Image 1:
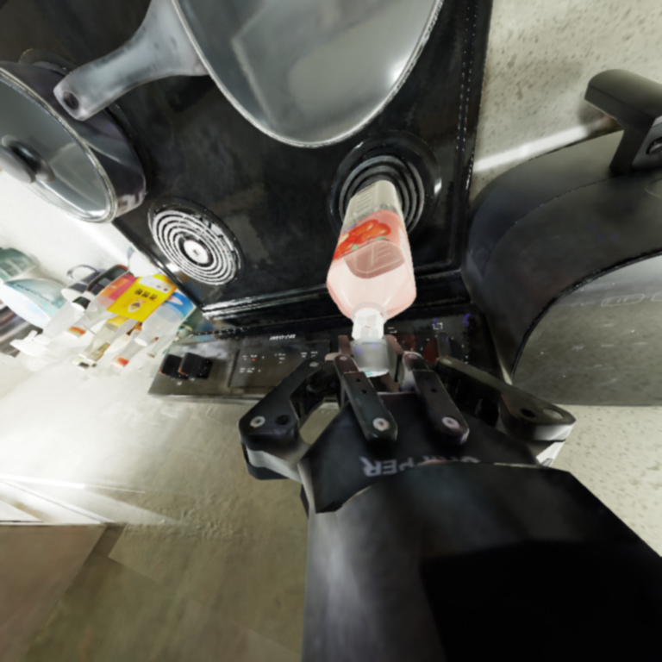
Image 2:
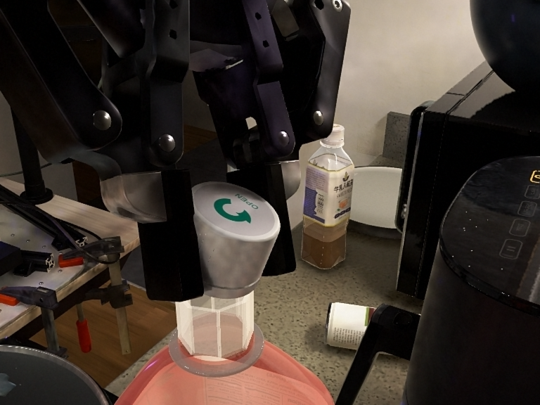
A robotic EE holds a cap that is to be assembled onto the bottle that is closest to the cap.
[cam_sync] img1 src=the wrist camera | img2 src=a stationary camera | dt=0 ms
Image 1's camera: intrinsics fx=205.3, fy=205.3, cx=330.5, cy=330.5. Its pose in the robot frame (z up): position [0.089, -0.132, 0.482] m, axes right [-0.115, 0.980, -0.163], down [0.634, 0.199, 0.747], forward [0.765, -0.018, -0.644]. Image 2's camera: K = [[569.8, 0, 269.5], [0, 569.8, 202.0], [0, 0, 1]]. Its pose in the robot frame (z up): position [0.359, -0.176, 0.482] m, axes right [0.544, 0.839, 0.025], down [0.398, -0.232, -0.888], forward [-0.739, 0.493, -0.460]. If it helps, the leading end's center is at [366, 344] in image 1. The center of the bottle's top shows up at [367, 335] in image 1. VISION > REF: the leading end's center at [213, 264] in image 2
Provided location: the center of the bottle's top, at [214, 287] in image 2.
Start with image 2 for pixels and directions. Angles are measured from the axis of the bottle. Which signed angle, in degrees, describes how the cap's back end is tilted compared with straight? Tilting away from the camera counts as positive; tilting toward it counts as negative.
-7°
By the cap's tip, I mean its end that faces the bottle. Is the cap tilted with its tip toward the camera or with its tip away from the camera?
It's tilted 7° with its tip away from the camera.
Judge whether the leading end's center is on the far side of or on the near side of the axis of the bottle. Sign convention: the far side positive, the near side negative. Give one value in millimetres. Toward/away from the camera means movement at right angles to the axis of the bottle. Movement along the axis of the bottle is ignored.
-0.2
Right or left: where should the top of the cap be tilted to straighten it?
left
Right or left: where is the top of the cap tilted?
right
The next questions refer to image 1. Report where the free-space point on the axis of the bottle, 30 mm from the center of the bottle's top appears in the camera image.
[365, 366]
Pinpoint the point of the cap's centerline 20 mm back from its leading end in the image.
[368, 368]
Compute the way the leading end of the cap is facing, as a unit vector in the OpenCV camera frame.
[-0.03, -0.90, 0.43]
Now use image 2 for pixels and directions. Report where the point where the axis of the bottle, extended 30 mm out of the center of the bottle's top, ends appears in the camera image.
[212, 208]
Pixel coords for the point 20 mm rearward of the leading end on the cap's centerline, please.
[231, 216]
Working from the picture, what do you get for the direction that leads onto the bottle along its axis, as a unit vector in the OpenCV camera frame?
[-0.02, 0.89, 0.46]
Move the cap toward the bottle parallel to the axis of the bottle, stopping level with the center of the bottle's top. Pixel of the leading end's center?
[213, 288]
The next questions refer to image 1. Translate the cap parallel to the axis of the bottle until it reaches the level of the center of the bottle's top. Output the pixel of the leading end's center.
[366, 335]
